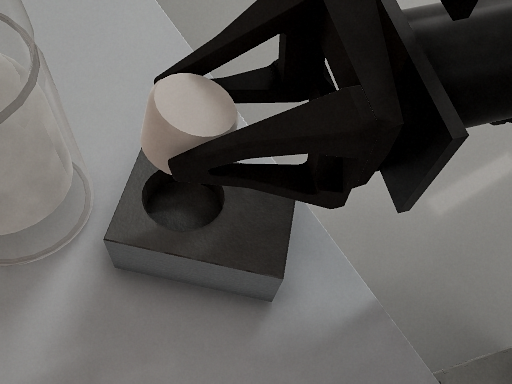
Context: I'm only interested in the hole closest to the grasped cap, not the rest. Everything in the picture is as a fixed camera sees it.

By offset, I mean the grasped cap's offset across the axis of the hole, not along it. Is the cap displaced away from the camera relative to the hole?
Yes

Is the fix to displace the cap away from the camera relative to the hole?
No

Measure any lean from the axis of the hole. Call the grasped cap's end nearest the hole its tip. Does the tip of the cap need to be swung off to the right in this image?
Yes.

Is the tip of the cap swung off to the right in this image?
No.

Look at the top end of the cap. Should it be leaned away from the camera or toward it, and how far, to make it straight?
Away from the camera, 3 degrees
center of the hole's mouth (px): (183, 195)
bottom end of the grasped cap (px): (182, 144)
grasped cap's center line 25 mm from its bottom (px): (195, 110)
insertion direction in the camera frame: [-0.12, 0.52, 0.85]
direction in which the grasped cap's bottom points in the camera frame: [-0.35, 0.47, 0.81]
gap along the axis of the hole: 38 mm
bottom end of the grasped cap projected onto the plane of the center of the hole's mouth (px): (183, 188)
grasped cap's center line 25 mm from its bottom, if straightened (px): (181, 107)
